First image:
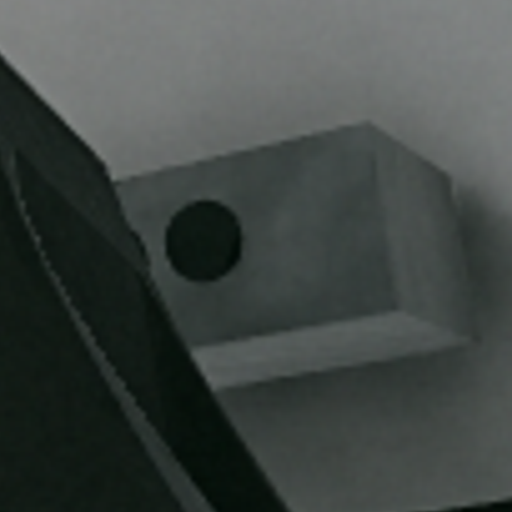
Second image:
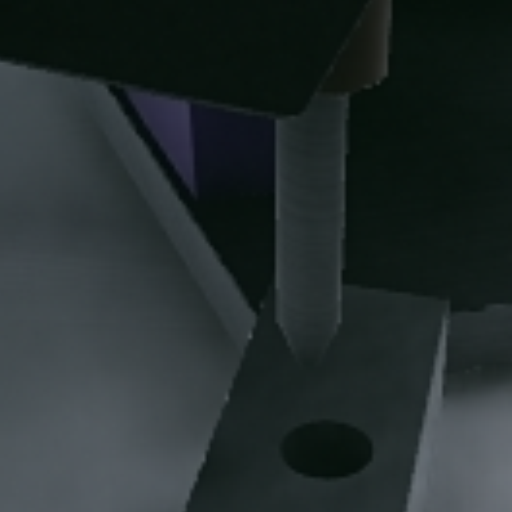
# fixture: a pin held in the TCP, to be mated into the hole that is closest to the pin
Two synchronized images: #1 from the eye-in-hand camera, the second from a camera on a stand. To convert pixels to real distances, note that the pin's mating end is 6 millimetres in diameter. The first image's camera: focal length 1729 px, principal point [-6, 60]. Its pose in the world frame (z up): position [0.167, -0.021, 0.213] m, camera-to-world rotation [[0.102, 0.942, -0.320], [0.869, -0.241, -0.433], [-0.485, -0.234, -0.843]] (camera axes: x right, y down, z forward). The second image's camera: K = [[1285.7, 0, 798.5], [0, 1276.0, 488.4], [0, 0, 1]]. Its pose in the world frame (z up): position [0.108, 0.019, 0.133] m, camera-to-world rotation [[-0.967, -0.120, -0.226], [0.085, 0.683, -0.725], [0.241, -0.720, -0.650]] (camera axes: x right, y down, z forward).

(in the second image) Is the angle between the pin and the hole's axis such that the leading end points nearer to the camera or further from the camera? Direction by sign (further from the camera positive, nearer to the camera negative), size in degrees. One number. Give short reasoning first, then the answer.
Leading end at [308, 364]
30 mm back along its center line: [311, 108]
If it were straight, that would be at [306, 106]
The difference has a component of 1.6 px nearer to the camera
At about 5.4 px/mm, that's 1.6 / 5.4 = 0.3 mm
Its rear end leans asin(0.3 / 30) = 1° that way, so its leading end points further from the camera
Answer: 1
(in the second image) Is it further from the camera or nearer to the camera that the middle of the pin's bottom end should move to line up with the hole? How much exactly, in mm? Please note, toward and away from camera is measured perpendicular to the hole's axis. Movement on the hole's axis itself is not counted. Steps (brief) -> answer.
The second image: leading end at [308, 364], hole at [327, 449]
The first image: leading end at [141, 262], hole at [203, 241]
Let g be the gap along the axis, d the offset away from the second image's camera, and s the offset to the right in the second image
s ≈ -1.9 mm
In the second image it looks 9.0 mm out along the axis: 0.74 g + 0.67 d + 0.01 s = 9.0
In the first image it looks 4.5 mm across the axis (down is positive): 0.65 d - 0.76 s = 4.5
Solving: g = 7.9 mm, d = 4.7 mm
Answer: 4.7 mm nearer
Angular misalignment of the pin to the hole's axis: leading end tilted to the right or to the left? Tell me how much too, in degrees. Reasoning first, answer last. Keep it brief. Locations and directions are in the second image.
Leading end at [308, 364]
30 mm back along its center line: [311, 108]
If it were straight, that would be at [306, 106]
The difference has a component of 5.6 px to the right
At about 11.89 px/mm, that's 5.6 / 11.89 = 0.5 mm
Its rear end leans asin(0.5 / 30) = 1° that way, so its leading end points to the left
Answer: 1° left
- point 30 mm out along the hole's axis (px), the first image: [85, 196]
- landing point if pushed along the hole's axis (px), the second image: [309, 420]
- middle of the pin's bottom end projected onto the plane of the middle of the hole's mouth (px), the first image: [170, 272]
